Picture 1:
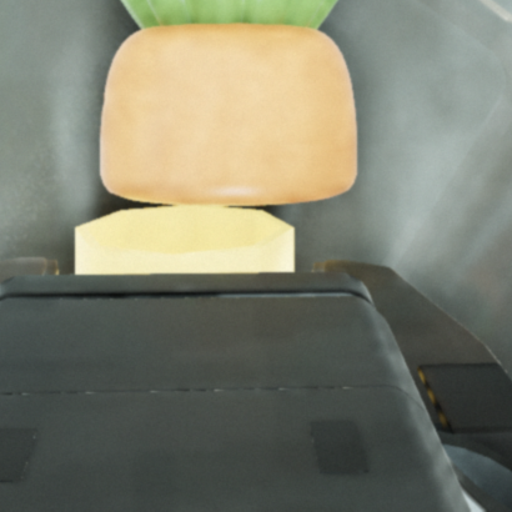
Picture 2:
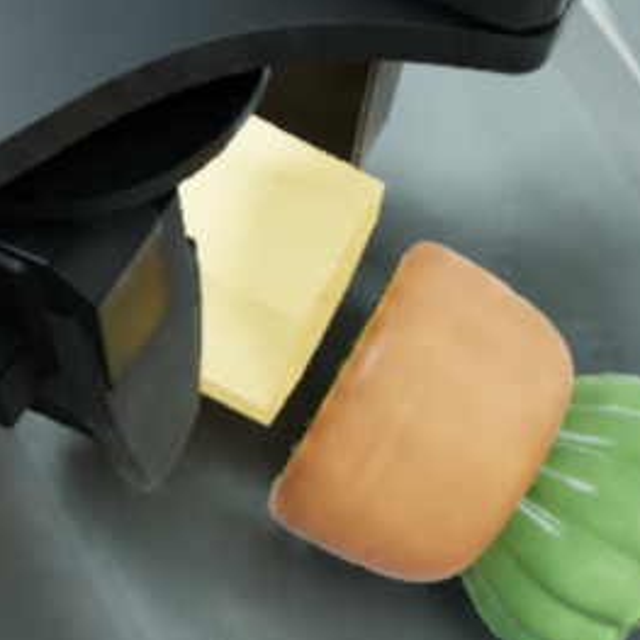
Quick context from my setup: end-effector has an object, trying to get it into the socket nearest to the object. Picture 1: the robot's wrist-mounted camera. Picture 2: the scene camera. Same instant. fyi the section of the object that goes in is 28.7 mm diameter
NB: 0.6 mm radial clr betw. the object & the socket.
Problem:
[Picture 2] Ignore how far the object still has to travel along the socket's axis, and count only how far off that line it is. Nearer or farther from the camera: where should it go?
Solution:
nearer

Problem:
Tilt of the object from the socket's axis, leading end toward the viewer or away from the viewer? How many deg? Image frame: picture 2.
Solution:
4 deg toward

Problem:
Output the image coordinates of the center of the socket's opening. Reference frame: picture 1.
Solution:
[229, 191]

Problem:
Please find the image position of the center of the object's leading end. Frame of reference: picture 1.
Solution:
[184, 226]

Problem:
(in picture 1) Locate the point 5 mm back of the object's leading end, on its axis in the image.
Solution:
[184, 261]

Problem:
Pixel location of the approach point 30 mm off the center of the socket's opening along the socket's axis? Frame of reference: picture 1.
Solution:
[230, 408]

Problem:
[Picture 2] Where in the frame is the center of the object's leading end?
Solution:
[325, 309]

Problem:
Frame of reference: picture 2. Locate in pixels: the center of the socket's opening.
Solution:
[338, 373]

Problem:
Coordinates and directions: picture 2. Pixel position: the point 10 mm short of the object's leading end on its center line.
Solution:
[247, 269]

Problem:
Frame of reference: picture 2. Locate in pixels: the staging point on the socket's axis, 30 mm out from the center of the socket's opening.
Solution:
[102, 238]

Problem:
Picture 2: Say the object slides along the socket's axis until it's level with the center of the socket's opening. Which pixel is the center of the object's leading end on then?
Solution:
[362, 330]

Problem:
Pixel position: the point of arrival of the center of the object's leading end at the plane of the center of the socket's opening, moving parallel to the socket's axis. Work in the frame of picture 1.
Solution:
[184, 191]
